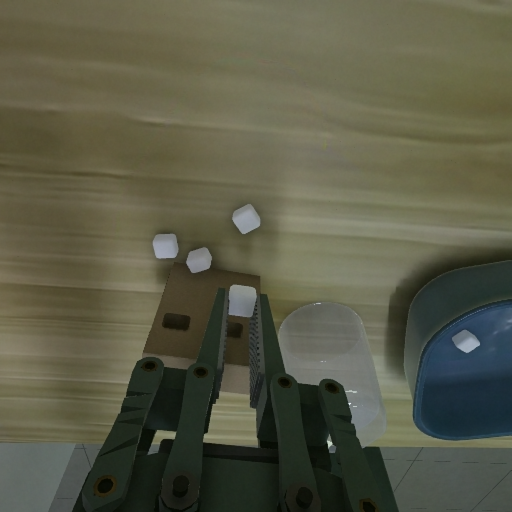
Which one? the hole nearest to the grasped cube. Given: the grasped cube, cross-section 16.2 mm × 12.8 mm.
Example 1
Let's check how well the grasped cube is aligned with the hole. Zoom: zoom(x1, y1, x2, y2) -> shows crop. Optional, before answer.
zoom(170, 270, 280, 380)
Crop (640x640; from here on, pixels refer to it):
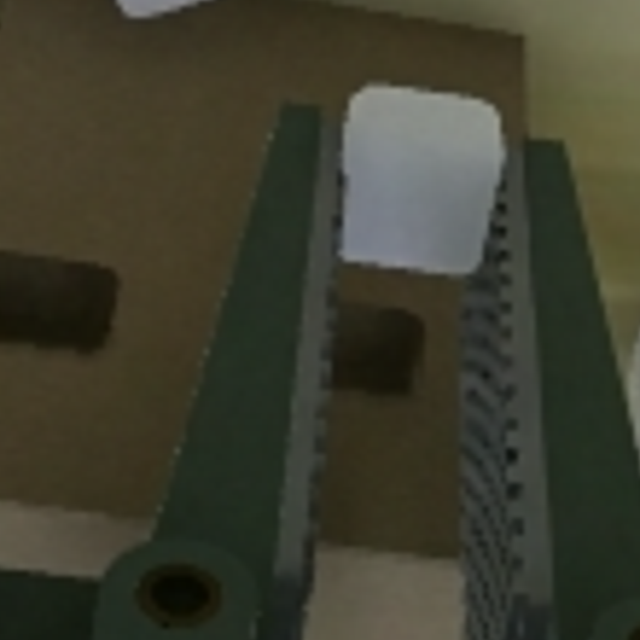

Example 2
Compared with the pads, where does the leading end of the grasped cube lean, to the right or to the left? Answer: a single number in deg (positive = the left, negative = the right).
0

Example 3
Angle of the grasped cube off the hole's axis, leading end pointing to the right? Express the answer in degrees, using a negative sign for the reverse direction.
+3

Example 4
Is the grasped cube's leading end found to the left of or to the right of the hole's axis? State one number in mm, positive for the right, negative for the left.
+3.1

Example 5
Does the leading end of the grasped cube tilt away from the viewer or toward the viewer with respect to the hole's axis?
Toward

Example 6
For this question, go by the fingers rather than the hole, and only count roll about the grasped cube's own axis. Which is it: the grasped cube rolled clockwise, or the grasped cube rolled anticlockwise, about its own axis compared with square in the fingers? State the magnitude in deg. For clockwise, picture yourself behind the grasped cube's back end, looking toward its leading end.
0 degrees

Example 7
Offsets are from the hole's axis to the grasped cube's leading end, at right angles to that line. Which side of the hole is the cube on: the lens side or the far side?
the lens side

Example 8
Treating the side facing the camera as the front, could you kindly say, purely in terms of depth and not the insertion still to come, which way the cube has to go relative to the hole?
Toward the back
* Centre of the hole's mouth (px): [350, 344]
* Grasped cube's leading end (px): [403, 244]
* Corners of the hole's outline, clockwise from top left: [280, 291], [426, 312], [423, 401], [270, 379]
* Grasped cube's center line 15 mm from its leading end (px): [426, 123]
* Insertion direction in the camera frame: [-0.21, 0.82, 0.53]
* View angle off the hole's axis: 45 degrees
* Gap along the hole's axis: 22.5 mm
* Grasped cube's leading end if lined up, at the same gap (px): [384, 199]
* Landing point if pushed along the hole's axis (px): [367, 391]
